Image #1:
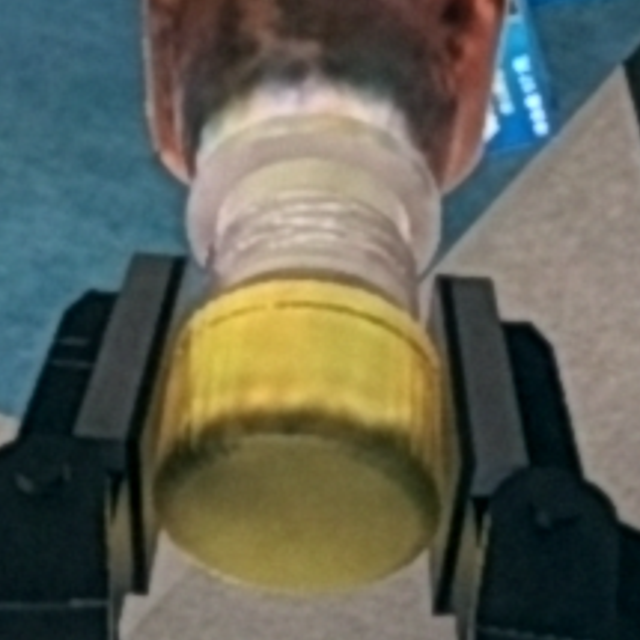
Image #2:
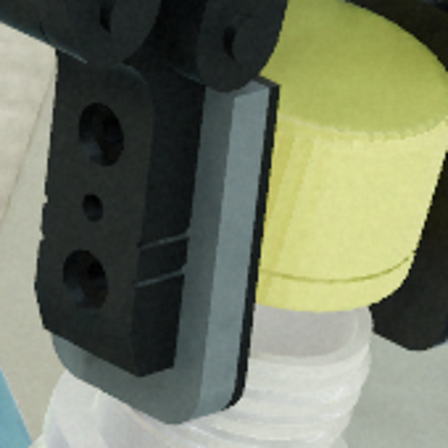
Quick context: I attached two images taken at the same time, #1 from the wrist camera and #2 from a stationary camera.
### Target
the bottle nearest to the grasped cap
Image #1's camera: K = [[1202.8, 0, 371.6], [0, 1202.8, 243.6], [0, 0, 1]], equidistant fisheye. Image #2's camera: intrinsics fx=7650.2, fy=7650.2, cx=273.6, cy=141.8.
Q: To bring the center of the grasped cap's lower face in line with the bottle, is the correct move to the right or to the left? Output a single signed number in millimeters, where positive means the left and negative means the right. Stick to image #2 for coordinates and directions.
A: -1.7
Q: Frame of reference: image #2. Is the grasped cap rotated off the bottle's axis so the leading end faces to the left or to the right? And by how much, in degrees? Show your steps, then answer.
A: Leading end at [264, 231]
20 mm back along its center line: [314, 69]
If it were straight, that would be at [322, 73]
The difference has a component of 8.4 px to the left
At about 9.79 px/mm, that's 8.4 / 9.79 = 0.9 mm
Its tail end leans asin(0.9 / 20) = 3° that way, so its leading end points to the right
Answer: 3° right
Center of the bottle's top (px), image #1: [308, 338]
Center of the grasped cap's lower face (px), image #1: [305, 371]
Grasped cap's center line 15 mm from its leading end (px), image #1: [298, 476]
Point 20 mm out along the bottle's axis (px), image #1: [302, 476]
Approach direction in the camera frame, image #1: [0.00, -0.70, 0.71]
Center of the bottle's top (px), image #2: [258, 294]
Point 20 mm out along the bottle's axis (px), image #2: [316, 137]
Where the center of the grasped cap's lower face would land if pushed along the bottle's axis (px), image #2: [245, 284]
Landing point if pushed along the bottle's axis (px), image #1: [307, 327]
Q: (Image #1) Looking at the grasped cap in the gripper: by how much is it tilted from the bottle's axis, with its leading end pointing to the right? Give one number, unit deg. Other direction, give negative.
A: 1
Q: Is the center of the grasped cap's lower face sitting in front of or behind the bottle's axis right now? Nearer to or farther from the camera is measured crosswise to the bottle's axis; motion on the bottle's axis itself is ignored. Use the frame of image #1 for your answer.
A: In front
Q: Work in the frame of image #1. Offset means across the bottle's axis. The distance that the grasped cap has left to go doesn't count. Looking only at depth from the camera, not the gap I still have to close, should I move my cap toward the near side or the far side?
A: Toward the far side.
